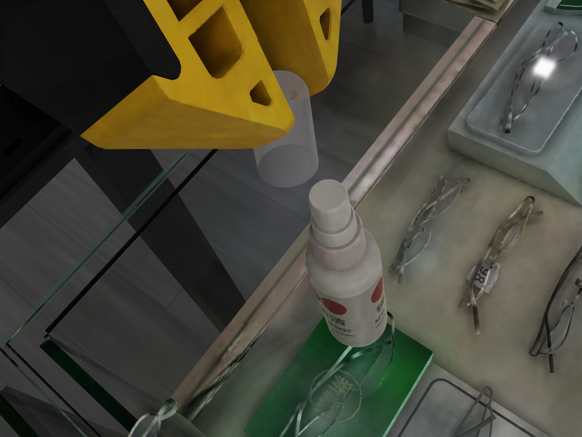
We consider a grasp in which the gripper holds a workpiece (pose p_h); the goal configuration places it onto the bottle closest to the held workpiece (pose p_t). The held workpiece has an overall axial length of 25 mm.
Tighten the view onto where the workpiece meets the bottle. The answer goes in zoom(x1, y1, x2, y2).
zoom(210, 70, 400, 260)
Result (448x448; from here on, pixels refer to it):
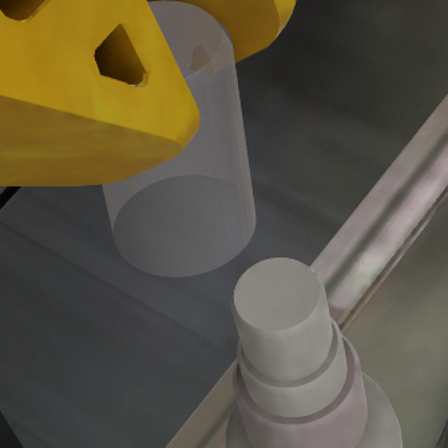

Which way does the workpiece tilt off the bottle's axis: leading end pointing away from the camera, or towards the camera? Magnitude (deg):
towards, 8°

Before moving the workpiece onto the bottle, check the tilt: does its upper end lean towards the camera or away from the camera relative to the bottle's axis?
away

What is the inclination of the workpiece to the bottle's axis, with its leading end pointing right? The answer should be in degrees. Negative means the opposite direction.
-4

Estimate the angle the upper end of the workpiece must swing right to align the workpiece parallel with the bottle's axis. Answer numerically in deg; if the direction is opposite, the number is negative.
-4

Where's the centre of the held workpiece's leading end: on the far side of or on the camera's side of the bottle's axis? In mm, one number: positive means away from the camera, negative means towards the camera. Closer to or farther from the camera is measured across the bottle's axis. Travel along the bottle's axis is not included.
-5.2
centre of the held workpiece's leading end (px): (184, 224)
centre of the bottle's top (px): (276, 293)
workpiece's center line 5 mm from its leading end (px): (178, 191)
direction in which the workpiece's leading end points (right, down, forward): [0.12, 0.64, 0.76]
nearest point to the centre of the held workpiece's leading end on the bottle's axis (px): (250, 169)
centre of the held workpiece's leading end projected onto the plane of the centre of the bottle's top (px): (219, 341)
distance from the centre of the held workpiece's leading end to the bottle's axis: 10.3 mm
